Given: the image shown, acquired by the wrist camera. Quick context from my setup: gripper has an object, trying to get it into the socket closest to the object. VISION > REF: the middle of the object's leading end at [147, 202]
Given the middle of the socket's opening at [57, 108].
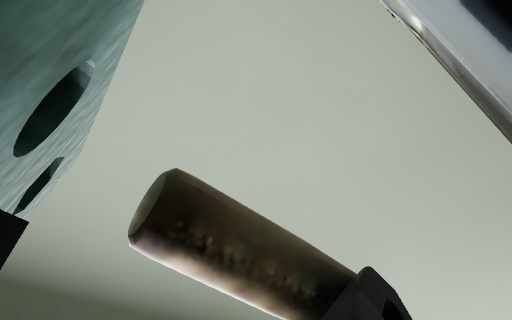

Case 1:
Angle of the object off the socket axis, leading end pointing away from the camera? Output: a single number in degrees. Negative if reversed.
-5.9
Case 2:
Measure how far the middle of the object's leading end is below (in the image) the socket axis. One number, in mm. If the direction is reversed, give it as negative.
7.7
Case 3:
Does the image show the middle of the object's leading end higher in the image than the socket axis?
no
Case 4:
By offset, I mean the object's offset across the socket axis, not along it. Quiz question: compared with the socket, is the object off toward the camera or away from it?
Toward it
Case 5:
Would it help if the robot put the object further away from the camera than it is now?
Yes
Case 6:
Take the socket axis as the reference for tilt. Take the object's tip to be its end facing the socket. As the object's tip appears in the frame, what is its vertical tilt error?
Tip tilted down
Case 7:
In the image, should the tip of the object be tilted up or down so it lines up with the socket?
up
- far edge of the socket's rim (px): [66, 117]
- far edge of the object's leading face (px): [141, 197]
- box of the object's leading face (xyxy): [124, 166, 170, 241]
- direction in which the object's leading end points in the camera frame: [-0.78, -0.51, -0.36]
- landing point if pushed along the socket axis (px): [36, 131]
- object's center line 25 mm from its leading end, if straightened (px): [219, 249]
